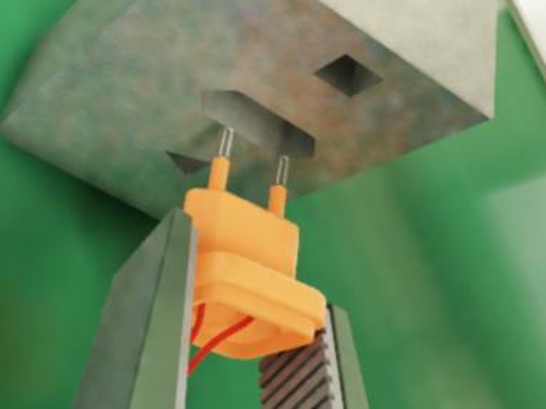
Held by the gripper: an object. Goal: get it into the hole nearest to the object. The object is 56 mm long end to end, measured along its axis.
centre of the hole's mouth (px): (258, 125)
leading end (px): (255, 143)
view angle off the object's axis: 60 deg
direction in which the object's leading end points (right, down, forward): [0.13, -0.75, 0.64]
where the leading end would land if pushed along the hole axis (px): (256, 139)
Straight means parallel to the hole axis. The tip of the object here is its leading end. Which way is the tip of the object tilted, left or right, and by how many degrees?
Left, 5 degrees
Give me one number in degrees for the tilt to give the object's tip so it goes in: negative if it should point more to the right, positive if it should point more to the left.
-5°
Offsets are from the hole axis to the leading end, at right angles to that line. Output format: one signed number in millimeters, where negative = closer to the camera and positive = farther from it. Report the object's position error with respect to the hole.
6.6
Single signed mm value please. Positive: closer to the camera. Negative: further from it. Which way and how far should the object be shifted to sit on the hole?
6.6
